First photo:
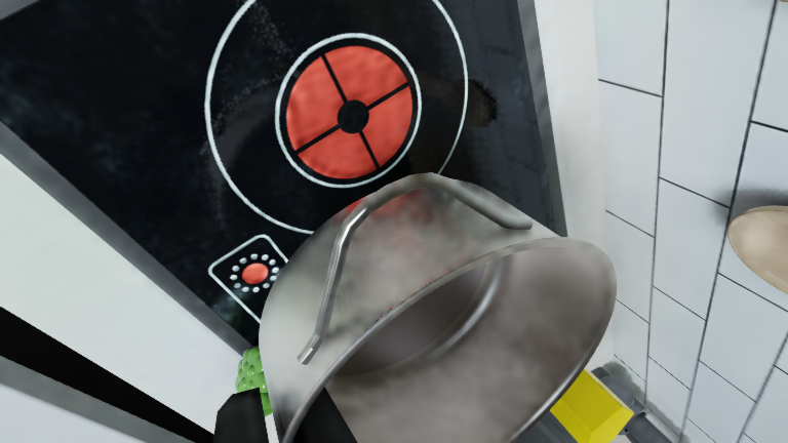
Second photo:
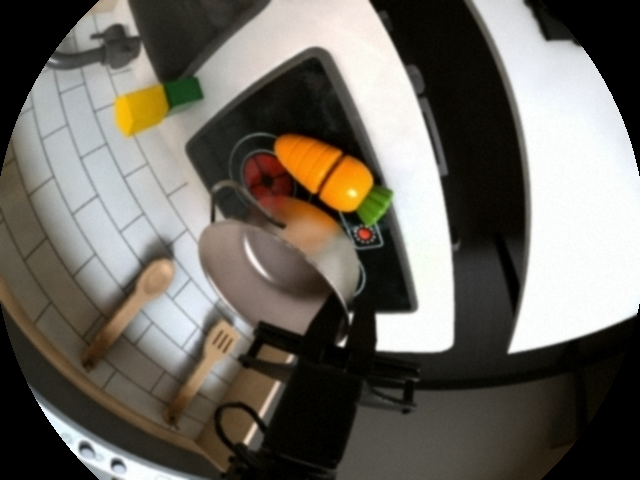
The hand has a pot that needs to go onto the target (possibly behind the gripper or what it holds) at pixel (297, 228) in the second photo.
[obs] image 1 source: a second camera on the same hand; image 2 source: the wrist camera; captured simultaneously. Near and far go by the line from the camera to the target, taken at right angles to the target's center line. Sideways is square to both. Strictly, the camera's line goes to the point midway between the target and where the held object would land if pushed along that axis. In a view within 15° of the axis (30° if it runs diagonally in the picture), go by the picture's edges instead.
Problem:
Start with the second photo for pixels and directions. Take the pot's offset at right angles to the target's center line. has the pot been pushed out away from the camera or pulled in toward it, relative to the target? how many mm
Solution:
pulled in toward the camera, 16 mm

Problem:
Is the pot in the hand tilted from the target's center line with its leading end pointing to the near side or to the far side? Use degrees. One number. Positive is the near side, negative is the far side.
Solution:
-2

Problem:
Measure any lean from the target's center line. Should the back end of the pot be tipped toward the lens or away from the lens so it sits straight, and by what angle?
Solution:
Away from the lens, 2°

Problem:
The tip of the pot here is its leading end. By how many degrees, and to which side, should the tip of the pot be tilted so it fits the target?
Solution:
3° to the left

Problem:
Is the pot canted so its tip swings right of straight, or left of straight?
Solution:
Right

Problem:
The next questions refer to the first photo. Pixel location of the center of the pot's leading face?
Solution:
(394, 292)

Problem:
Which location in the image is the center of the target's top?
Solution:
(394, 220)

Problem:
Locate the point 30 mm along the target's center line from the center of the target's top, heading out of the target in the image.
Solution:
(425, 253)

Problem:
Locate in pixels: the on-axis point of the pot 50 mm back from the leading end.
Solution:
(466, 394)

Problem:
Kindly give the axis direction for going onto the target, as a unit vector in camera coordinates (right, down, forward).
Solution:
[-0.44, -0.48, 0.76]

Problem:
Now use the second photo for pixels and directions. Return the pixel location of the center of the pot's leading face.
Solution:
(297, 254)

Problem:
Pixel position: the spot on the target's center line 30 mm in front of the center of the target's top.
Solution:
(283, 247)

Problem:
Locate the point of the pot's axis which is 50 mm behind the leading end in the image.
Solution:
(264, 296)

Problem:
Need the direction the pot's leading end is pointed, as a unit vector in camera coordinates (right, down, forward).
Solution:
[0.38, -0.55, 0.74]

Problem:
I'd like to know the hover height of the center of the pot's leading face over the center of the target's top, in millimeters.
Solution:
40 mm

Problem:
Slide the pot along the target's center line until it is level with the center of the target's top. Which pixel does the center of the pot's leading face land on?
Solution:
(315, 226)

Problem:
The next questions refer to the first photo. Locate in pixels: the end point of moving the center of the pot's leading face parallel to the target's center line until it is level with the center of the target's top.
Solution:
(356, 241)
